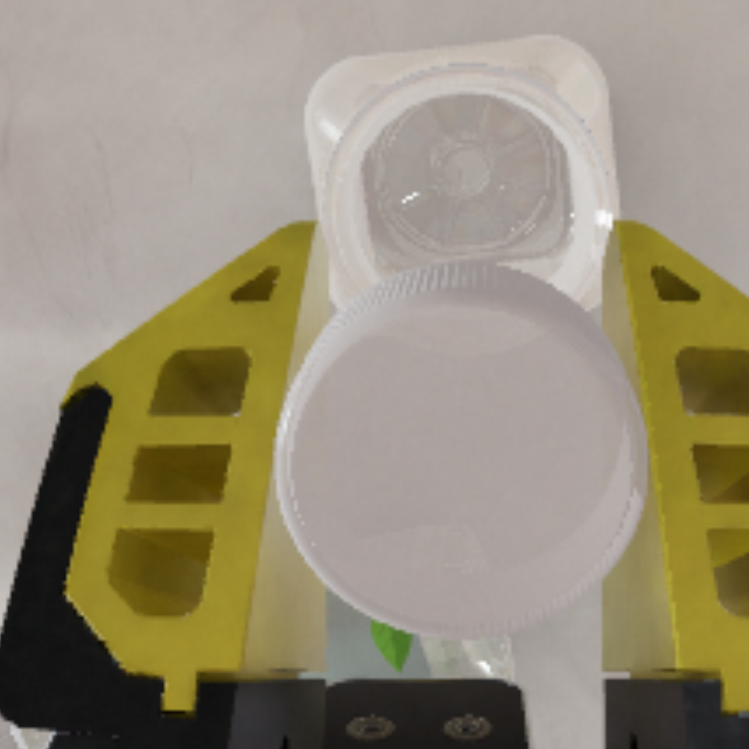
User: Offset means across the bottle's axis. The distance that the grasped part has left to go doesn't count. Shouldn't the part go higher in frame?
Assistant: Yes

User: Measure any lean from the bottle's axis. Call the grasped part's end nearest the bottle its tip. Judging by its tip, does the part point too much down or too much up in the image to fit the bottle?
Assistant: up

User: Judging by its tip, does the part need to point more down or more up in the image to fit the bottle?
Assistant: down

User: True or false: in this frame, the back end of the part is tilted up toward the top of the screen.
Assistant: False

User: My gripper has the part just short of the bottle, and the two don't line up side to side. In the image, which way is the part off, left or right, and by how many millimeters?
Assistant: Left, 0.8 mm

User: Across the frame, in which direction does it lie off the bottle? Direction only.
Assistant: left

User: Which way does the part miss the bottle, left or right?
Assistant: left
